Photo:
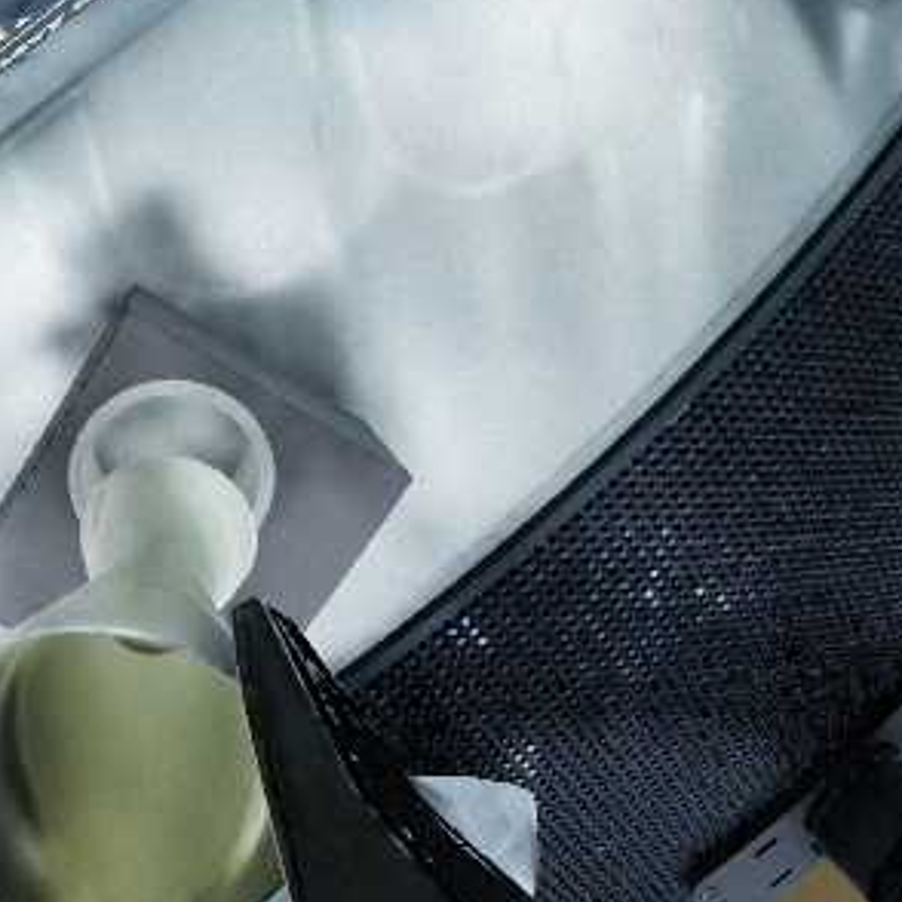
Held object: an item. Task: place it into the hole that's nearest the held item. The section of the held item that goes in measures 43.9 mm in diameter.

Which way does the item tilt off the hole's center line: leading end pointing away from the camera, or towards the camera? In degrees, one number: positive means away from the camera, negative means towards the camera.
-0.3

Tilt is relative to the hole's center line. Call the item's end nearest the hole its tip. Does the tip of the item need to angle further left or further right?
Further left

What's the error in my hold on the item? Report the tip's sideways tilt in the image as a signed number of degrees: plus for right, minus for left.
6.3°

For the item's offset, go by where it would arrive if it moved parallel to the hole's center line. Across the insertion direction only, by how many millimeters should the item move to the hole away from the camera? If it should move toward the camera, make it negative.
-7 mm

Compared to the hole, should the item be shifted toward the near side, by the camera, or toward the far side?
Toward the near side, 7 mm.

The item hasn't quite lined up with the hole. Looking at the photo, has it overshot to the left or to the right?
It has overshot to the left.

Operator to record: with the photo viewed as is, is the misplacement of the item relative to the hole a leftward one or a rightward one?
Leftward
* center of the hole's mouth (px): (171, 480)
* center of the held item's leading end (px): (167, 539)
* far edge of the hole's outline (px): (175, 560)
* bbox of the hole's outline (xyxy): [83, 394, 259, 560]
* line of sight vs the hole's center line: 19.6°
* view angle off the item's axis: 24.6°
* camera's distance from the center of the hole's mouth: 23.8 cm
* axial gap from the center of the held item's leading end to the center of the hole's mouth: 23 mm
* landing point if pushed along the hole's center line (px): (166, 505)
